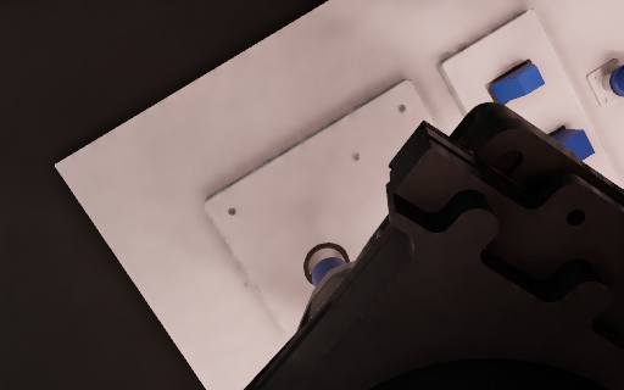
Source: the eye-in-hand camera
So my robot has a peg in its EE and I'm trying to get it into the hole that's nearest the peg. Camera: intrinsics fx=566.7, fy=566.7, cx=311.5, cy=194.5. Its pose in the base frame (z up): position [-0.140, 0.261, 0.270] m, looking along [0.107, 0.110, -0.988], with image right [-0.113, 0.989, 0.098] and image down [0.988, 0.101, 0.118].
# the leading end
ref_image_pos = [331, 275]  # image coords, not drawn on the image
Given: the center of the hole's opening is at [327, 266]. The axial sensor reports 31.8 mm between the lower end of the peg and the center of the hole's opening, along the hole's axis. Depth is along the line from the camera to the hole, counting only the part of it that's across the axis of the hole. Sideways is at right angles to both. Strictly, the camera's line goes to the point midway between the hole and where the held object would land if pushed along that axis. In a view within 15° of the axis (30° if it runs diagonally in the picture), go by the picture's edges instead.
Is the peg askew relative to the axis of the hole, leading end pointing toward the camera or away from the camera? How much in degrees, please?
Hard to tell from this view: somewhere between 10.0 deg toward and 21.0 deg away. A closer look or another angle would help.

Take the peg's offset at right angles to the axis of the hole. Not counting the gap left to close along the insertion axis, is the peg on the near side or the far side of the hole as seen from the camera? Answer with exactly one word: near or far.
near

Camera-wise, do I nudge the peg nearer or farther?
farther

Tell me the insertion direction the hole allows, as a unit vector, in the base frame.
[0.00, 0.00, -1.00]

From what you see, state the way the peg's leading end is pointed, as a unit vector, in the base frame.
[-0.06, -0.03, -1.00]

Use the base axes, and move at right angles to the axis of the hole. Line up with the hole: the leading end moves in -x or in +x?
+x

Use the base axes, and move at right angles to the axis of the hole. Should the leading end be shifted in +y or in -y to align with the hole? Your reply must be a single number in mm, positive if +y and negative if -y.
+2.6
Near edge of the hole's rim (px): [318, 250]
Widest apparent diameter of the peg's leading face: 40 px
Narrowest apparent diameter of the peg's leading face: 37 px
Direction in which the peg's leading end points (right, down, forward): [-0.12, -0.18, 0.98]
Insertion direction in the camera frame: [-0.10, -0.12, 0.99]
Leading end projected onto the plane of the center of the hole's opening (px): [322, 258]
